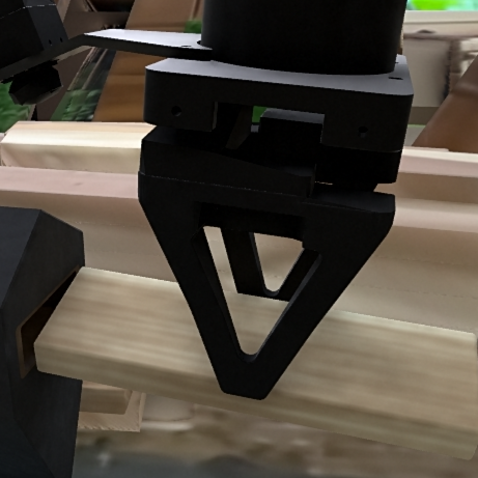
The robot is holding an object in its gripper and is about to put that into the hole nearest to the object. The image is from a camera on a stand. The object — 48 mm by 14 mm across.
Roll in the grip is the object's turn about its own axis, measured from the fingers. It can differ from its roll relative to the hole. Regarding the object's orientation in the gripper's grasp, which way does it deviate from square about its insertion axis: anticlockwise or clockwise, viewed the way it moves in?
Anticlockwise
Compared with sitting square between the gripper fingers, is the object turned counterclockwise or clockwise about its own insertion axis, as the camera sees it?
Counterclockwise
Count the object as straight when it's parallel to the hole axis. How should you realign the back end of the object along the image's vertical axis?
Tilt it up
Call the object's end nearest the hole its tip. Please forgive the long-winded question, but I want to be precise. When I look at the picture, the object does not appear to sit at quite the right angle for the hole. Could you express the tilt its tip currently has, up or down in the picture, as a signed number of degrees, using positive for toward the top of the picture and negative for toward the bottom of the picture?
+4°
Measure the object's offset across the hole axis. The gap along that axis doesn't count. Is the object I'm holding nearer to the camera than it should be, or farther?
It's farther than it should be.
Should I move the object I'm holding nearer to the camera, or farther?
I should move it nearer.
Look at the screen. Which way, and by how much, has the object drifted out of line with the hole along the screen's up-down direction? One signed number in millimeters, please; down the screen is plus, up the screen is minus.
-1 mm
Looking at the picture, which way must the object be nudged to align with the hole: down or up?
Down
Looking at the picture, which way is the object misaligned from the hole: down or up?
Up
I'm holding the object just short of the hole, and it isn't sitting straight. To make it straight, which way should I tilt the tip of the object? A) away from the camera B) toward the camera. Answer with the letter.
A
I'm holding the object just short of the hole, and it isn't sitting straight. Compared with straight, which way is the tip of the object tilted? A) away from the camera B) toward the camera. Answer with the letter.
B
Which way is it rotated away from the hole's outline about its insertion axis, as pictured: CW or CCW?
CCW
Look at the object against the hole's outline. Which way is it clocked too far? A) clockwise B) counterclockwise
B
